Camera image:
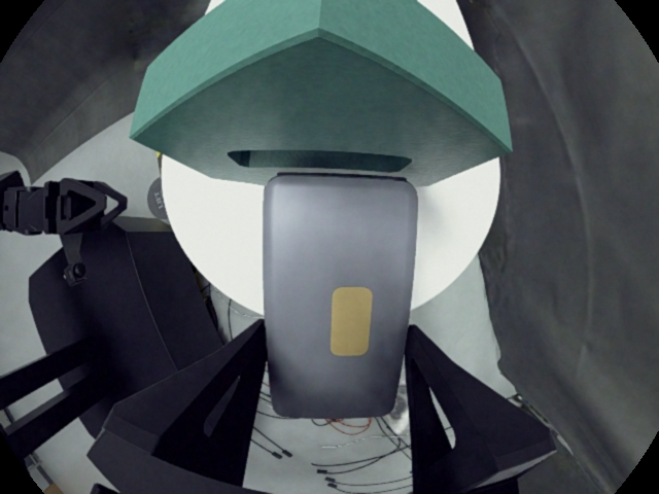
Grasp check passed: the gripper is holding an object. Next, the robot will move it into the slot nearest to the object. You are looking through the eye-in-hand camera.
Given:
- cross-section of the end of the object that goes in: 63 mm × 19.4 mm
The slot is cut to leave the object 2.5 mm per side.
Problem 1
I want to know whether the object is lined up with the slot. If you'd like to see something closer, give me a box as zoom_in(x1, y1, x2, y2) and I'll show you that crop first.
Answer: zoom_in(90, 104, 480, 494)
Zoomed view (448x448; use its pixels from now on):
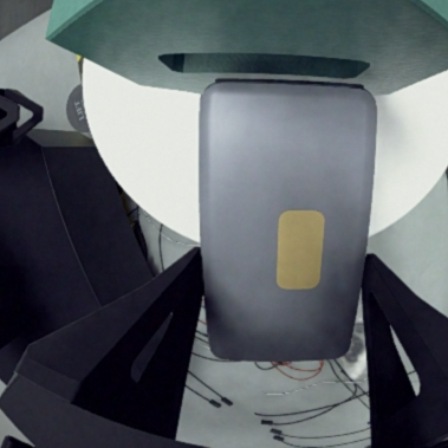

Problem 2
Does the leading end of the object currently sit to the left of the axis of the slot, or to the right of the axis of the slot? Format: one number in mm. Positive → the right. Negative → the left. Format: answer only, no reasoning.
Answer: 9.2

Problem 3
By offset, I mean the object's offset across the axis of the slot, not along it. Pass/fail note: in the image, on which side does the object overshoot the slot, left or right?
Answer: Right

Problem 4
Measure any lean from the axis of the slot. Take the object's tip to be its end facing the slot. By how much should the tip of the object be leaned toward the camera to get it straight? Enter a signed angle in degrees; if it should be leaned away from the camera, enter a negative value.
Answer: -4°

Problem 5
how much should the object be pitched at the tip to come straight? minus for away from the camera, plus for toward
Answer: -4°

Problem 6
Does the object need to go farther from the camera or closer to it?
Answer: Closer to the camera, by 10.0 mm.

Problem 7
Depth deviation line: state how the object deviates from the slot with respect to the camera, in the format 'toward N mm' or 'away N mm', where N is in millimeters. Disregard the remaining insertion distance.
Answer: away 10.0 mm

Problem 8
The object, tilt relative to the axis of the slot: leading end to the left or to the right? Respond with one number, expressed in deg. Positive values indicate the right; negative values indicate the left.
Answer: -1

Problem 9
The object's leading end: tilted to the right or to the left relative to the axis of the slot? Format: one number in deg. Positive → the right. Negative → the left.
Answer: -1
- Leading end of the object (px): (289, 82)
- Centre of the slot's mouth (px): (263, 64)
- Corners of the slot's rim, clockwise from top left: (152, 54), (375, 62), (353, 79), (175, 73)
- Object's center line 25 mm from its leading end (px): (287, 151)
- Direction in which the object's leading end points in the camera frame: [0.03, -0.99, -0.12]
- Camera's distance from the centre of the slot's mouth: 10.1 cm
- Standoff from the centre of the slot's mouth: 3.5 mm
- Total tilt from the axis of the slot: 4°
